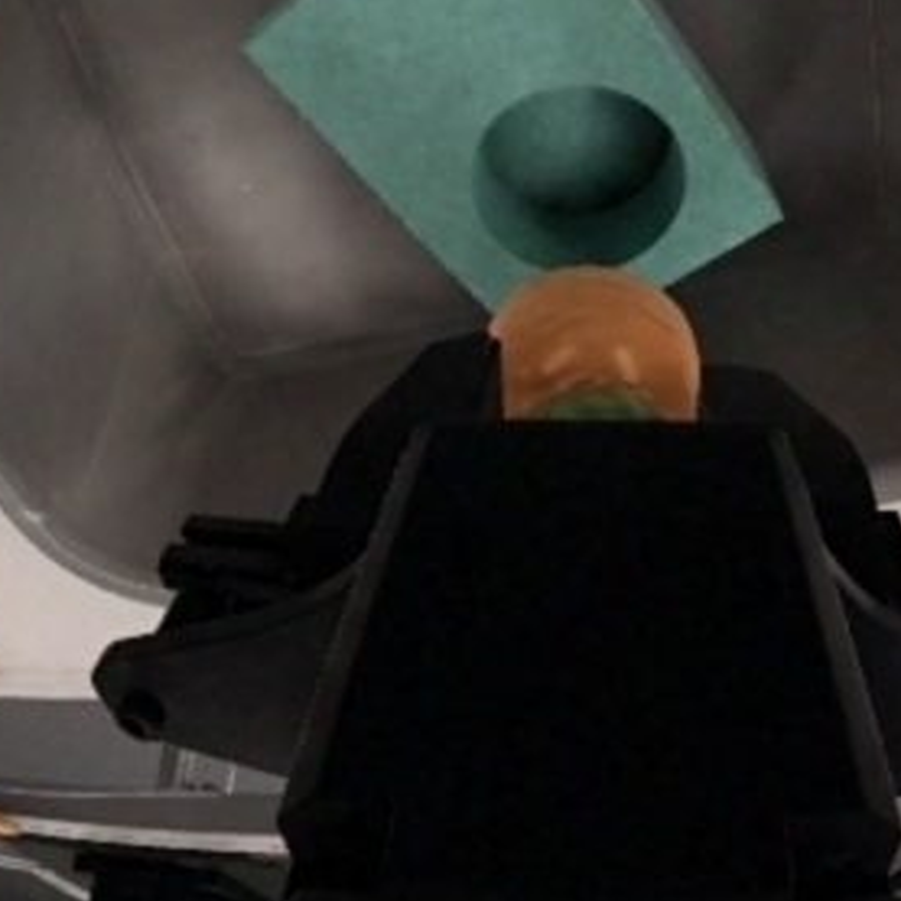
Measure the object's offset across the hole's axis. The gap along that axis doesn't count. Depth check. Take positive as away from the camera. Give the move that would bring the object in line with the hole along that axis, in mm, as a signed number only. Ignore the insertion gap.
-21.6
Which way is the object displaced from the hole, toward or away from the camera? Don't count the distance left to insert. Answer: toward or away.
away
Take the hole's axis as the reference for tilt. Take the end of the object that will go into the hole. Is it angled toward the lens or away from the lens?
Away from the lens
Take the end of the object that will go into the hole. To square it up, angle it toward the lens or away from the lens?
Toward the lens
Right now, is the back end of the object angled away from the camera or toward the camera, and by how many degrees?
Toward the camera, 9 degrees
